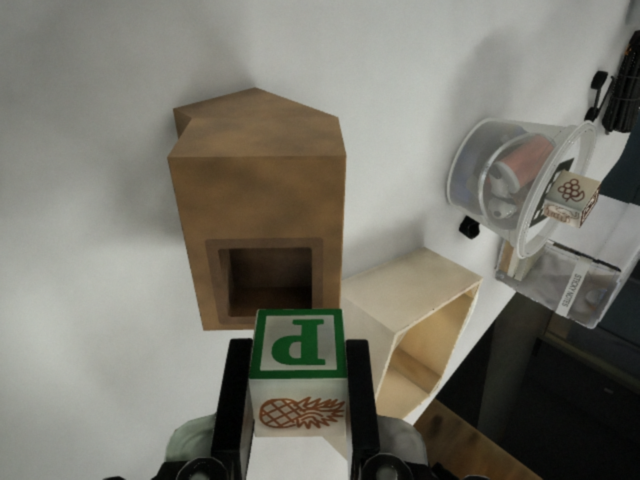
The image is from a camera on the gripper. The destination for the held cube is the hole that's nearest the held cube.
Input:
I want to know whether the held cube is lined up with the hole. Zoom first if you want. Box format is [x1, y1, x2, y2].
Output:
[120, 160, 420, 460]
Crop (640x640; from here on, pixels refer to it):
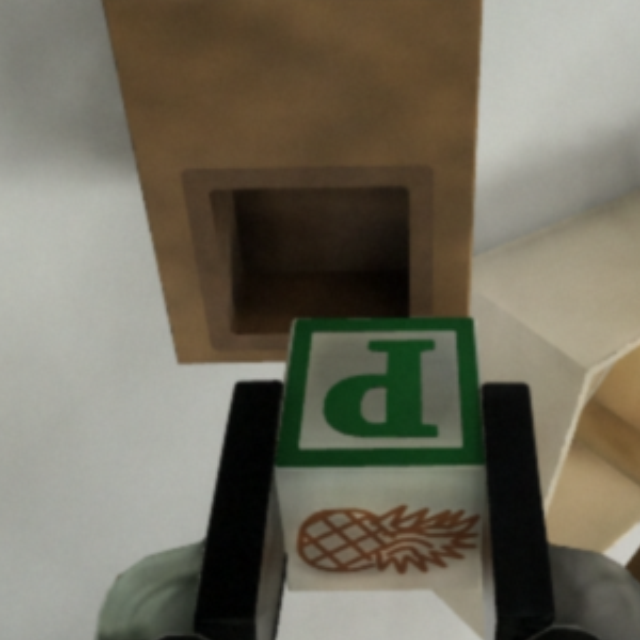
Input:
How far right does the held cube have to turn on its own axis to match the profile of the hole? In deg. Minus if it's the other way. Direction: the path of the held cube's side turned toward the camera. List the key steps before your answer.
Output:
Across its leading end, its midline runs from [298, 379] to [473, 377]
Matched to the hole, that would run from [298, 379] to [473, 377]
So it's rolled about 0°
So: 0
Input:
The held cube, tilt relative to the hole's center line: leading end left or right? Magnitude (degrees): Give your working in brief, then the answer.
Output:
Leading end at [386, 378]
20 mm back along its center line: [384, 478]
If it were straight, that would be at [386, 478]
The difference has a component of 2.3 px left
At about 6.63 px/mm, that's 2.3 / 6.63 = 0.3 mm
Its tail end leans asin(0.3 / 20) = 1° that way, so its leading end points right
So: 1° right
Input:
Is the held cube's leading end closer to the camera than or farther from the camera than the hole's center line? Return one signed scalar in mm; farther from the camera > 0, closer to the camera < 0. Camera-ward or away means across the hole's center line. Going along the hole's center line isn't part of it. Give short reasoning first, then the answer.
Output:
Leading end at [386, 378], hole at [315, 264]
Gap along the axis ≈ 16.8 mm
Pushed straight in, it lands at [386, 310]
Its miss has a component of 42.9 px farther from the camera
Scale that way ≈ 4.19 px/mm
Offset = 42.9 / 4.19 = 10.2 mm
So: 10.2
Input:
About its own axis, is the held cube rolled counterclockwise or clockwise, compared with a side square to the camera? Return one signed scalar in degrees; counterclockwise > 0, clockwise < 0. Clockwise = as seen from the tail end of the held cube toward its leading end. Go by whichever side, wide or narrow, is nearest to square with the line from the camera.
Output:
2
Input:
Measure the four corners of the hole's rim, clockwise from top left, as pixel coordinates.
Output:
[208, 189], [409, 185], [410, 331], [231, 334]
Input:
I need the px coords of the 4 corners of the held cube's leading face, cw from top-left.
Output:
[291, 315], [476, 313], [471, 435], [305, 437]
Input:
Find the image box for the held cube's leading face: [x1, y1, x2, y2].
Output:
[291, 313, 476, 437]
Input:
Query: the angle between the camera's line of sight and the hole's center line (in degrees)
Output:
40
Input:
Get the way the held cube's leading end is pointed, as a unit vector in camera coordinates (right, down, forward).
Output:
[-0.02, -0.57, 0.82]
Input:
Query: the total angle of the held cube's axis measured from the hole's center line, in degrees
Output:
1
